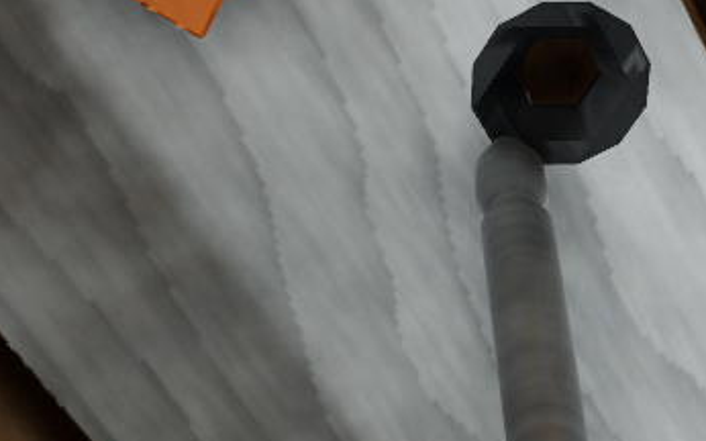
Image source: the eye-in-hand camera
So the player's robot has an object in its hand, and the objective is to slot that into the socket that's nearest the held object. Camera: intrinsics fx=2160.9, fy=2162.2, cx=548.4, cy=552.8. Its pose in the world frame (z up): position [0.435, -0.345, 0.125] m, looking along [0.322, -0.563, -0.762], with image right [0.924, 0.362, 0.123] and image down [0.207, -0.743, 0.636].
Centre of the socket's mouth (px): (561,85)
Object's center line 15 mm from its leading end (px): (528,310)
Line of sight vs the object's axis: 34.0 deg
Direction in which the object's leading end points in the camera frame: [-0.10, -0.70, 0.71]
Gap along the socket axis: 1 mm
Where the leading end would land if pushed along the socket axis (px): (503,139)
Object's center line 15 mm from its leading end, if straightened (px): (536,291)
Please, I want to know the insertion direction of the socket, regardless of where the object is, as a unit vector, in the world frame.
[0.00, 0.00, -1.00]
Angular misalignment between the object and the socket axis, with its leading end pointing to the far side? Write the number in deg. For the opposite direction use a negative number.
-4.1
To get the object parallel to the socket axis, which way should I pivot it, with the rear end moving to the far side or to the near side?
Near side
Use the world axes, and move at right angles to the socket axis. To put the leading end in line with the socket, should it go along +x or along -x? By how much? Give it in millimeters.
2 mm +x
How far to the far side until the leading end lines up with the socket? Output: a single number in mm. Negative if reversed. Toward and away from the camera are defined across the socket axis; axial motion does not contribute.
-2
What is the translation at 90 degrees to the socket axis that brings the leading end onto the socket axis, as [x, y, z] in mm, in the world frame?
[1.9, 4.2, 0.0]
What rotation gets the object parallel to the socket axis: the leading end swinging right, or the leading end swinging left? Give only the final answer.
Left
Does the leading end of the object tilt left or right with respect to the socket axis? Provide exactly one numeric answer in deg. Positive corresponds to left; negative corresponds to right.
-2.4
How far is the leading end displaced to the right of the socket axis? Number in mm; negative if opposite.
-4
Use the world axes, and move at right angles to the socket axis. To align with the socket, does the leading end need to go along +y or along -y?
+y
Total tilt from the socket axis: 4.8 deg
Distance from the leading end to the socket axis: 5 mm
